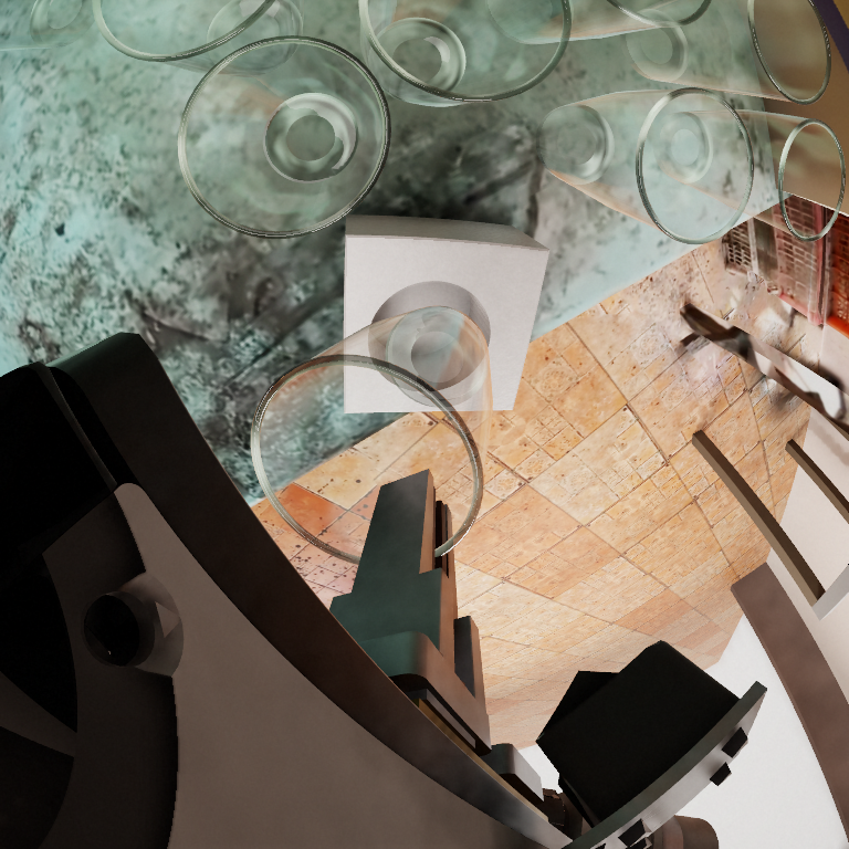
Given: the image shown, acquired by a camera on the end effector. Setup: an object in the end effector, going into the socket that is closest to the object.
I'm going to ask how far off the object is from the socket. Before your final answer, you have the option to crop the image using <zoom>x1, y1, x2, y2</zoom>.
<zoom>270, 220, 660, 610</zoom>
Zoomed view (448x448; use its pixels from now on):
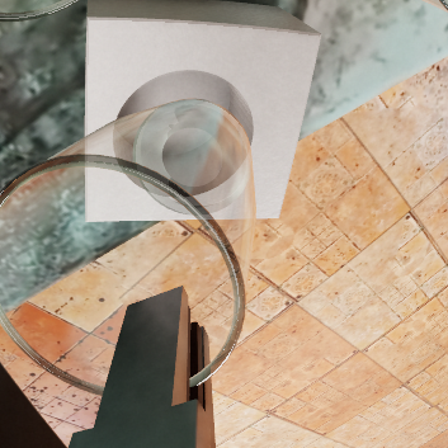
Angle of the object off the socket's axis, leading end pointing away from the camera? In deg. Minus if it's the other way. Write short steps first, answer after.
Leading end at [194, 153]
50 mm back along its center line: [164, 197]
If it were straight, that would be at [224, 228]
The difference has a component of 41.6 px towards the camera
At about 2.56 px/mm, that's 41.6 / 2.56 = 16.2 mm
Its rear end leans asin(16.2 / 50) = 19° that way, so its leading end points away from the camera
Final answer: 19
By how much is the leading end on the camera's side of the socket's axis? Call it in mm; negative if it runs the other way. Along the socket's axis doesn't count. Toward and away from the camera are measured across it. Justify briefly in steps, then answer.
Leading end at [194, 153], socket at [184, 137]
Gap along the axis ≈ 10.7 mm
Pushed straight in, it lands at [189, 141]
Its miss has a component of 5.6 px away from the camera
Scale that way ≈ 2.1 px/mm
Offset = 5.6 / 2.1 = 2.7 mm
Final answer: -2.7
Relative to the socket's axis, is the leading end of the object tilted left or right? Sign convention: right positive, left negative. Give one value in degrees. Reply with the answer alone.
16
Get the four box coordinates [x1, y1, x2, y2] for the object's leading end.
[140, 97, 251, 206]
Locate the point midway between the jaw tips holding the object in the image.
[168, 323]
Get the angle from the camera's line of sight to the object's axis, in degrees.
19
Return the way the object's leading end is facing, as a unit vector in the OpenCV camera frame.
[0.22, -0.42, 0.88]
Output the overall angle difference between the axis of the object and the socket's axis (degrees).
25
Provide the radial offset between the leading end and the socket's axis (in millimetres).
3.0
